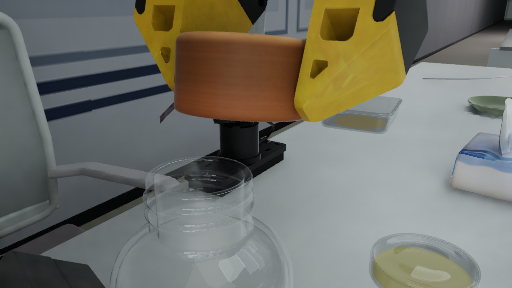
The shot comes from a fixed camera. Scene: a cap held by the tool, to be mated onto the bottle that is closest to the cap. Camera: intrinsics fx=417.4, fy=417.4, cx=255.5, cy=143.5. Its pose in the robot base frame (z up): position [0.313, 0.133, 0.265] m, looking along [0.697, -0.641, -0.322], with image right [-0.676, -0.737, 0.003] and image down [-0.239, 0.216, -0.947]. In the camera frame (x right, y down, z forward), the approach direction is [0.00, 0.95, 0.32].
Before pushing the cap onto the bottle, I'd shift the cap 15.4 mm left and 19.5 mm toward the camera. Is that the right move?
No. Swing the cap's back end 4° left and 8° toward the camera, pivoting on its leading end. Then make that move, and push it straight on.

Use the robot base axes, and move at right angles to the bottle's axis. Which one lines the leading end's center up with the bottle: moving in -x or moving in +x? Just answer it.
-x

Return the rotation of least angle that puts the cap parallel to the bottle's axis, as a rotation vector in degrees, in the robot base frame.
[-8, -4, 0]

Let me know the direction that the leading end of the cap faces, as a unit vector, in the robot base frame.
[-0.07, 0.14, -0.99]

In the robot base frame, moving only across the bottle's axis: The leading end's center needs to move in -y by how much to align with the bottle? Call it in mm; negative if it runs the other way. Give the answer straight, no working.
-24.1

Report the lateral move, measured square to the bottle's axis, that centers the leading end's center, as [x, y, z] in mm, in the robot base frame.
[-6.1, 24.1, 0.0]

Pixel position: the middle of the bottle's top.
(199, 173)

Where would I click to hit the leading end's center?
(241, 113)

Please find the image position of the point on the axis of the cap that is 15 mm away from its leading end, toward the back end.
(243, 72)

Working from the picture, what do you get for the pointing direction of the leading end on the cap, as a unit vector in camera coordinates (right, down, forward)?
[-0.06, 0.98, 0.18]

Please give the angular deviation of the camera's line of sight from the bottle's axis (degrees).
67

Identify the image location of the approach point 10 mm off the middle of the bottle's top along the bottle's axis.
(198, 145)

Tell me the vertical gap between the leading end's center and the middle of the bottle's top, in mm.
15.5

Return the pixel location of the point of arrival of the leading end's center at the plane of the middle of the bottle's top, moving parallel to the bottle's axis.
(241, 152)
